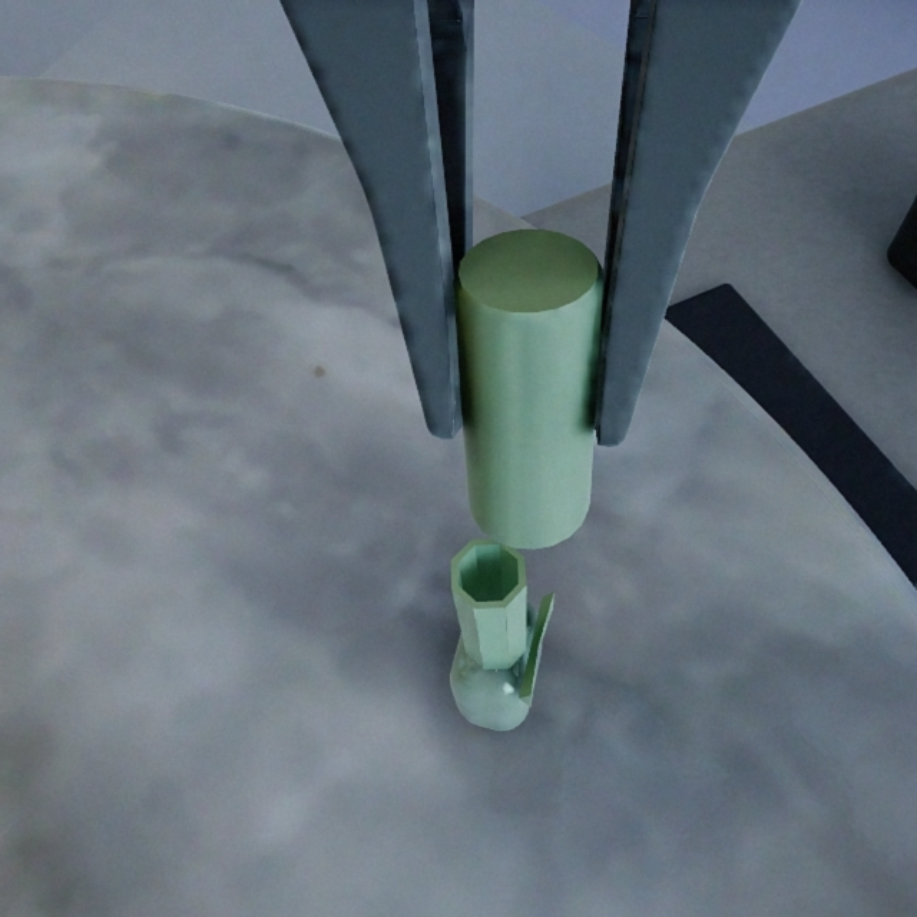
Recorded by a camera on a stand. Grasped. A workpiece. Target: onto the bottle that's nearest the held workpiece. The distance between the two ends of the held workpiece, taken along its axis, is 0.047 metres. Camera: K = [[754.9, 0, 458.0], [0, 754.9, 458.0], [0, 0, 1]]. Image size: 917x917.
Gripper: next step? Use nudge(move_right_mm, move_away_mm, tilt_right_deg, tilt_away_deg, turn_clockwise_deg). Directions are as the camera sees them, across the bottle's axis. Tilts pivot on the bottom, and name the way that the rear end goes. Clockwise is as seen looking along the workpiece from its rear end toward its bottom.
nudge(-8.1, -1.7, 0, -9, 0)
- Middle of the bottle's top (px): (488, 572)
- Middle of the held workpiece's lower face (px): (528, 499)
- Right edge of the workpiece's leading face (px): (589, 496)
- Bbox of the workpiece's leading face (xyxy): [468, 453, 589, 549]
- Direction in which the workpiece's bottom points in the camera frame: [0.07, 0.65, 0.76]
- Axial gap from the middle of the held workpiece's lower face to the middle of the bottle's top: 2.72 cm
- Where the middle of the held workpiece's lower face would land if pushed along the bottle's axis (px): (528, 562)
